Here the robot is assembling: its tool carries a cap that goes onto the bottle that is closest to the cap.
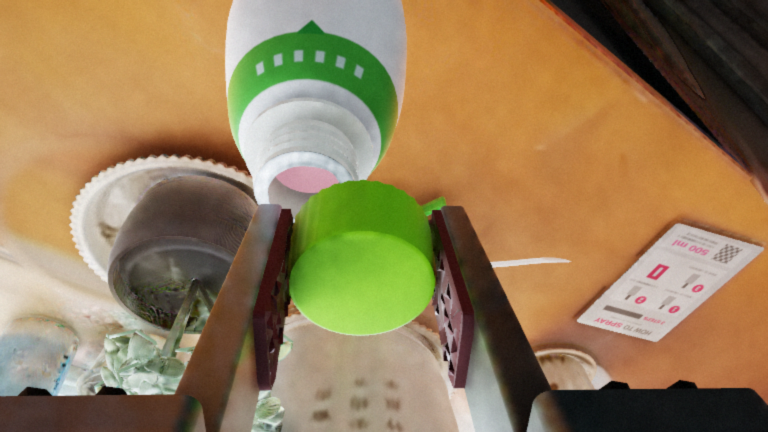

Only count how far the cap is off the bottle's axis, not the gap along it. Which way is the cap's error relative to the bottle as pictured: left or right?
Right
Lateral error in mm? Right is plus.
13.7 mm
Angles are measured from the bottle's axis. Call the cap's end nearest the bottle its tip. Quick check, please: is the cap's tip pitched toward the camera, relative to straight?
No
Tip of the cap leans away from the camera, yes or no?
Yes
